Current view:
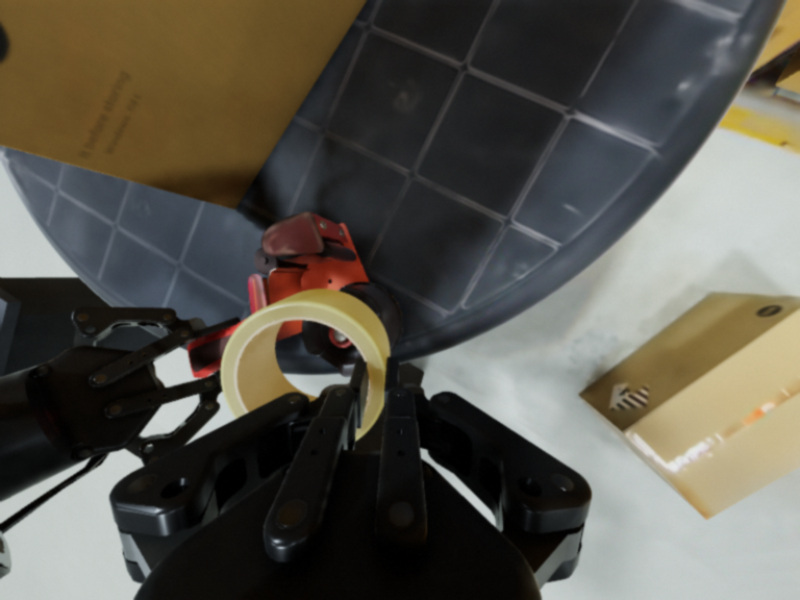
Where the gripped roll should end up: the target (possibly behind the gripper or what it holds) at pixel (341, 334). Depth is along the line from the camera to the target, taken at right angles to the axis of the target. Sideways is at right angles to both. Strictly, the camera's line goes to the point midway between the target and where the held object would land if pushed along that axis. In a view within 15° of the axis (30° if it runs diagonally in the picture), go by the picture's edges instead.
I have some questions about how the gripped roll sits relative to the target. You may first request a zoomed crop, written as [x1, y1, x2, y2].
[200, 260, 430, 490]
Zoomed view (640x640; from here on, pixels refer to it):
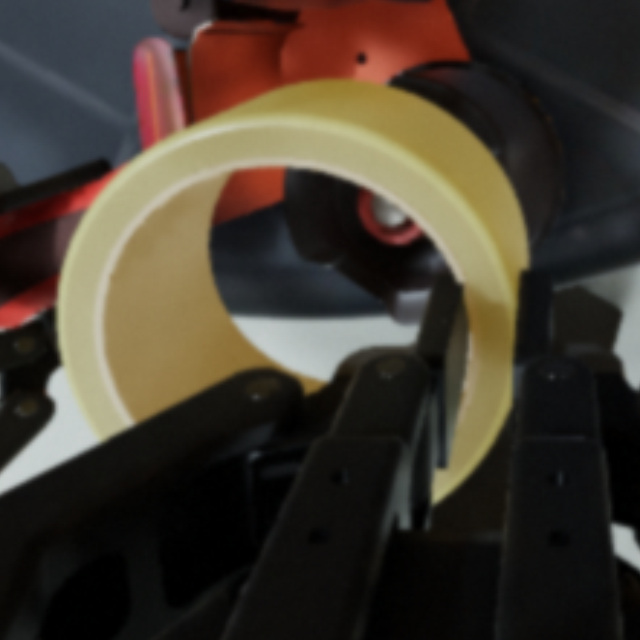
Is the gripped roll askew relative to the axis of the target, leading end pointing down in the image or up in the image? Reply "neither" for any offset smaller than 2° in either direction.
Up
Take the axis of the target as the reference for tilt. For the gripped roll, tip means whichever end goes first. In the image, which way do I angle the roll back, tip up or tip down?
Tip down
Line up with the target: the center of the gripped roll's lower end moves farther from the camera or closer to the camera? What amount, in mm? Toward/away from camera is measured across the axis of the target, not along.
Closer, 14 mm
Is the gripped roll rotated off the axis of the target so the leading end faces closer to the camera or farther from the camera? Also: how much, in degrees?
Farther, 7°
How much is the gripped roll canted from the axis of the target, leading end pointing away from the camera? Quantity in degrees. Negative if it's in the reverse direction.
7
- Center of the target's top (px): (393, 205)
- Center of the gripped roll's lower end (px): (349, 256)
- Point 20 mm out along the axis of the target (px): (362, 221)
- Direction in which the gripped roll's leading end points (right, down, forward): [-0.01, -0.19, 0.98]
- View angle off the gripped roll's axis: 26°
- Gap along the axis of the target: 10 mm
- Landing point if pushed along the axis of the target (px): (365, 246)
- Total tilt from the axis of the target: 13°
